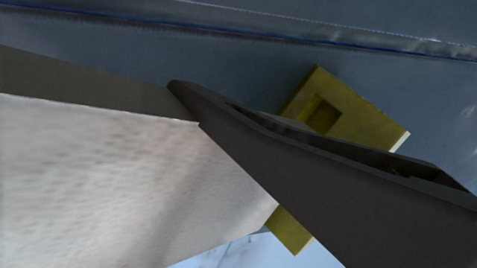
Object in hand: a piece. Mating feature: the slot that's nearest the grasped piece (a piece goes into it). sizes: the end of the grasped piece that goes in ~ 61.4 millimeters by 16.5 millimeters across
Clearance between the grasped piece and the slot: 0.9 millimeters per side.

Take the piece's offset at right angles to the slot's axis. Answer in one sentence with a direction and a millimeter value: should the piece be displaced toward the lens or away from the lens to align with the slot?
It should be displaced 4.9 mm toward the lens.
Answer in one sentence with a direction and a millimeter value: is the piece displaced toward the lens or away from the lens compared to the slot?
It is displaced 4.9 mm away from the lens.
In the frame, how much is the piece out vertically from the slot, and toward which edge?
15.2 mm, toward the bottom edge
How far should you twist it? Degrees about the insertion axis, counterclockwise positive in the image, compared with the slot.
-2
